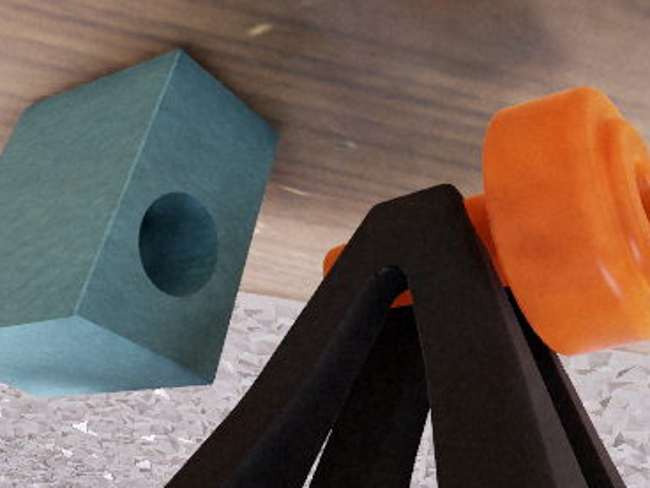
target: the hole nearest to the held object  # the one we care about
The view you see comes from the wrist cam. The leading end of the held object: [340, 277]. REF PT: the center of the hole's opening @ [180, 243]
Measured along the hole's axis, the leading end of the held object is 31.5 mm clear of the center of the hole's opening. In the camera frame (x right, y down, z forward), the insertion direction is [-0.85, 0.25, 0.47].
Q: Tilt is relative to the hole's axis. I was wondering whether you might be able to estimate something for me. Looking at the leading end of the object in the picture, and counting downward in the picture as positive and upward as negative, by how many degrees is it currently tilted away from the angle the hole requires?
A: +4.3°
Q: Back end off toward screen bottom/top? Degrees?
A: Toward screen top, 4.3°
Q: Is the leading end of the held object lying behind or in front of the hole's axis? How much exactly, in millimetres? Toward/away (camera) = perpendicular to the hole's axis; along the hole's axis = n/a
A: behind, 2 mm
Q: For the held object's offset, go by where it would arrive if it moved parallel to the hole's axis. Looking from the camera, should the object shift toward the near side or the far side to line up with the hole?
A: Near side
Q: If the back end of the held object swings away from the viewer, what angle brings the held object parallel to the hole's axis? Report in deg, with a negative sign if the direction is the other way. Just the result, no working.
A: 0.0
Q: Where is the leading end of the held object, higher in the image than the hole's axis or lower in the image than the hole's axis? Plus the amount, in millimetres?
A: lower, 10 mm
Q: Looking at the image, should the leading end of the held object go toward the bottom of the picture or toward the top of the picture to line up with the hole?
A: up
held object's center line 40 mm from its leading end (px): [577, 217]
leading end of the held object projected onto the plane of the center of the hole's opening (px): [197, 299]
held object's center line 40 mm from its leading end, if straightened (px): [583, 239]
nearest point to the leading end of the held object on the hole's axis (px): [321, 214]
